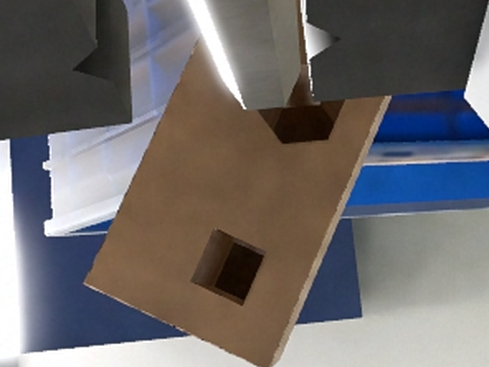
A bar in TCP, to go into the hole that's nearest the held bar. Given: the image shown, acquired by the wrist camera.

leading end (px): [262, 74]
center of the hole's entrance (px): [300, 103]
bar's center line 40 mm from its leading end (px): [245, 8]
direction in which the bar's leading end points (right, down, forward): [0.04, 0.26, 0.97]
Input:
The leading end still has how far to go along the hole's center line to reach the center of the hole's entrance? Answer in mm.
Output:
Can't tell exactly when looking along the axis: about 3 to 22 mm. A side view would help.
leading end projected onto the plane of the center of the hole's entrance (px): [267, 92]
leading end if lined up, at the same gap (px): [297, 86]
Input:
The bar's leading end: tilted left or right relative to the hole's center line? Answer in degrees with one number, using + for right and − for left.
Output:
-0.6
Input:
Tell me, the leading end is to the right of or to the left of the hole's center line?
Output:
left
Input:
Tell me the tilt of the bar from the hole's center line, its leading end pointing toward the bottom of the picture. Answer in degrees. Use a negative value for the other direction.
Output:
-0.8
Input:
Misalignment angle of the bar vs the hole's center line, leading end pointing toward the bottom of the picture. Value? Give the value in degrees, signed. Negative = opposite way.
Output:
-0.8
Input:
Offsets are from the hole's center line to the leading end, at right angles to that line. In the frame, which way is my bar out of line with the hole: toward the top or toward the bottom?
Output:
top
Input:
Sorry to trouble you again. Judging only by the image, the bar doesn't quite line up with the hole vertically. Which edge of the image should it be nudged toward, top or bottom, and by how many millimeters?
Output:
Bottom, 1.6 mm
